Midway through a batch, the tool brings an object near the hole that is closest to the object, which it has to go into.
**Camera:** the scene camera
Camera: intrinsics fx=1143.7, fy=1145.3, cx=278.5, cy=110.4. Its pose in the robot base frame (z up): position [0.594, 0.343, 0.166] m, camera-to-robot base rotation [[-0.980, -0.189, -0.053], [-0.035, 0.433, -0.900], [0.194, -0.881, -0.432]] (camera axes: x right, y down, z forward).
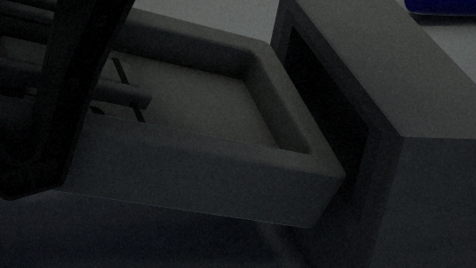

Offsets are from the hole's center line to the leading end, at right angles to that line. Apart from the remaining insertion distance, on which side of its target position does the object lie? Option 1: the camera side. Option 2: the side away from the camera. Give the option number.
2
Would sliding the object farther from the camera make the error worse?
Yes
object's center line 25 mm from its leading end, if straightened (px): [201, 128]
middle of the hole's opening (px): [319, 107]
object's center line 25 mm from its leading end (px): [212, 114]
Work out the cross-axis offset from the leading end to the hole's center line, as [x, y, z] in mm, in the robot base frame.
[-0.6, 1.6, 8.4]
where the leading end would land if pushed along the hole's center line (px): [310, 131]
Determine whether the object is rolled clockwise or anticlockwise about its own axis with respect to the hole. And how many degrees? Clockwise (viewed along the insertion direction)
9.4 deg clockwise
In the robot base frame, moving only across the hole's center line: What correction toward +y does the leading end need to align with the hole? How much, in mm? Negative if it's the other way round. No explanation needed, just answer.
1.6
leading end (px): [291, 131]
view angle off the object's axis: 55.3 deg
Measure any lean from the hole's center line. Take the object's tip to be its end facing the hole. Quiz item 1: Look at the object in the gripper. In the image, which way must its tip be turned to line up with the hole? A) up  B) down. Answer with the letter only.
A
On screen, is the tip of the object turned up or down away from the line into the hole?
down
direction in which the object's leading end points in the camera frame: [0.81, 0.18, 0.56]
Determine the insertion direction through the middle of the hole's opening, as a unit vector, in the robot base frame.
[-0.94, -0.33, 0.00]
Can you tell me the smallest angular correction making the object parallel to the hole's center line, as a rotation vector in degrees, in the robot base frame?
[-5, 13, -8]
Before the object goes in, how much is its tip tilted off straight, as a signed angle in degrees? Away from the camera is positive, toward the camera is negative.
+13.9°
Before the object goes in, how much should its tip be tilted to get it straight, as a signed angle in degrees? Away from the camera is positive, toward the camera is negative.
-13.9°
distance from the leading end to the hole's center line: 8.5 mm
